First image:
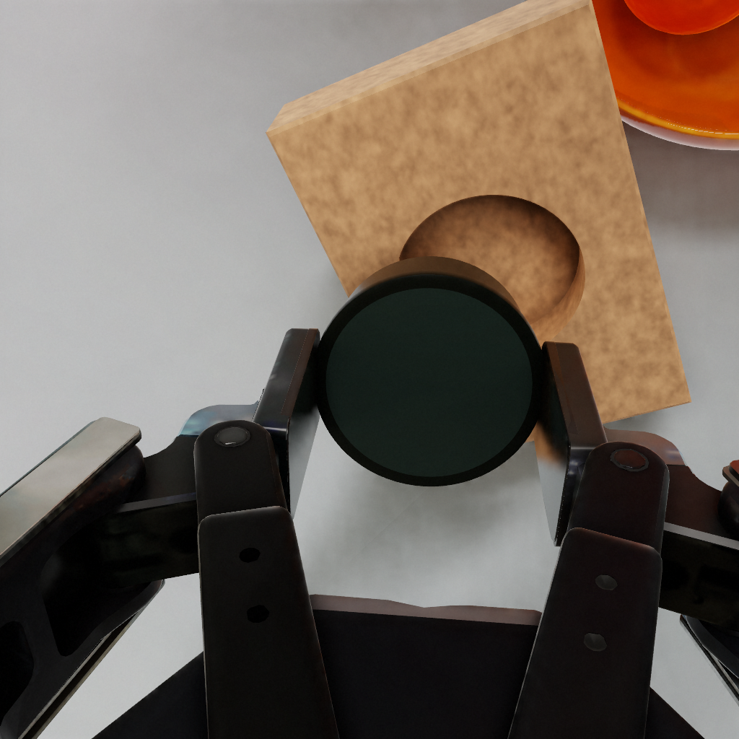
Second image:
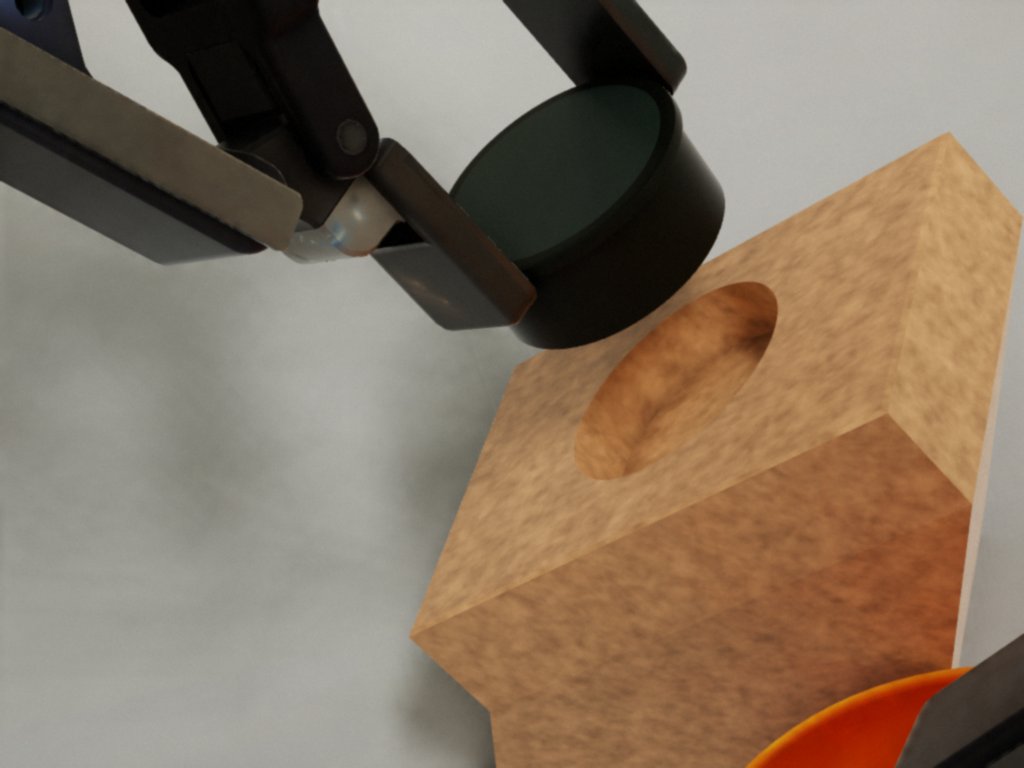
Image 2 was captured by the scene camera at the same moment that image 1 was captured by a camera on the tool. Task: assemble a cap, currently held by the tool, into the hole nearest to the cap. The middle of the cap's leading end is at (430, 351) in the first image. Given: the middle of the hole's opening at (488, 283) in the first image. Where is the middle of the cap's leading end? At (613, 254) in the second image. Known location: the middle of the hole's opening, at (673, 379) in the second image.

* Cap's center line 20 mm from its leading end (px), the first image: (427, 387)
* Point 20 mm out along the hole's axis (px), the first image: (490, 328)
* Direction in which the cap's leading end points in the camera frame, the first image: [0.10, -0.38, 0.92]
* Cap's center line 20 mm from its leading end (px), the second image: (552, 172)
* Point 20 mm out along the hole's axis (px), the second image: (596, 299)
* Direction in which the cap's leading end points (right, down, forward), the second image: [0.53, 0.65, 0.54]
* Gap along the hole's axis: 18.7 mm
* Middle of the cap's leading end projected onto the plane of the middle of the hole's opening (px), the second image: (683, 328)
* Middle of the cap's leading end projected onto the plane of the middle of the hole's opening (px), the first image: (433, 308)
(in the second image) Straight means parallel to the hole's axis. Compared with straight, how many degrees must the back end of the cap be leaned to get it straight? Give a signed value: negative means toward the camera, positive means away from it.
+11°
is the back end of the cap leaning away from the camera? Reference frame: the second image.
no
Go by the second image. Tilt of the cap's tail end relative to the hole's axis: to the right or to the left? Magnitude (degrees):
Right, 6°
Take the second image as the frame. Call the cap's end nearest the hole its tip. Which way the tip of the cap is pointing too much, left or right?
It points too much to the left.
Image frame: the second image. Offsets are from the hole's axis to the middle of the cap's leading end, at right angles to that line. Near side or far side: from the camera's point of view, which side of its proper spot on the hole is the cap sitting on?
Far side
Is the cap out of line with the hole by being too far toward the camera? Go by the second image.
No
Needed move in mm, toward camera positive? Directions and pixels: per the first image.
7.0 mm
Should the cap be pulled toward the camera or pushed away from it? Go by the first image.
pulled
